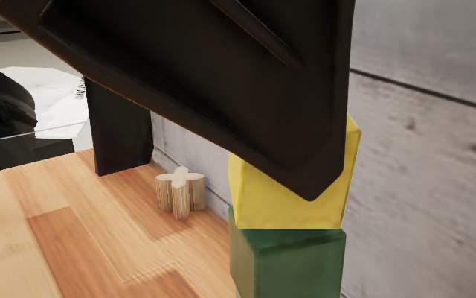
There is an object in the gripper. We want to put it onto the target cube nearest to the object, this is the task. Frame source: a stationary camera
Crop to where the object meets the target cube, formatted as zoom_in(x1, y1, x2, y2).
zoom_in(160, 48, 410, 298)
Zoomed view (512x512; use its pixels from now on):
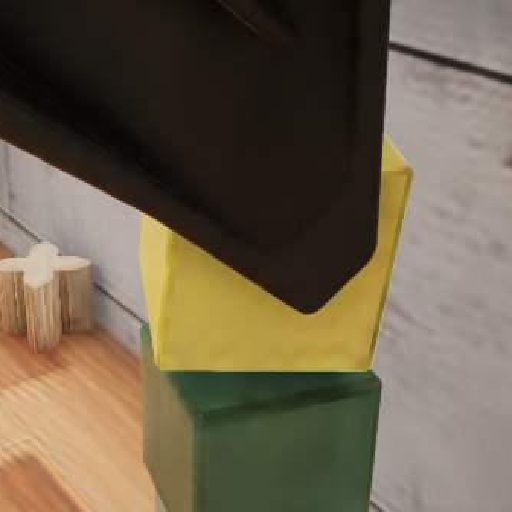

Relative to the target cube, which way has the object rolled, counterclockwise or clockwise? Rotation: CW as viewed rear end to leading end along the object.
clockwise

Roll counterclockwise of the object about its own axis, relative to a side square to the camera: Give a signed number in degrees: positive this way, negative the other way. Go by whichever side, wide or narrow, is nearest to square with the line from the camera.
15

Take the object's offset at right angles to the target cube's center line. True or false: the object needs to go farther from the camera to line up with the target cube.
True

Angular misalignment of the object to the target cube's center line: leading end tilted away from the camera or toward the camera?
away

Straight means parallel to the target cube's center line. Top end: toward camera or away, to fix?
away
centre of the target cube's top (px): (255, 348)
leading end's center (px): (246, 312)
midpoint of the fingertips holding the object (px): (308, 219)
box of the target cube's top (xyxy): [137, 290, 387, 421]
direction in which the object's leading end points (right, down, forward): [-0.08, 0.89, 0.45]
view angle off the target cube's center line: 58°
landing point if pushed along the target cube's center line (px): (245, 374)
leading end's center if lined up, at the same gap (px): (257, 288)
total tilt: 6°
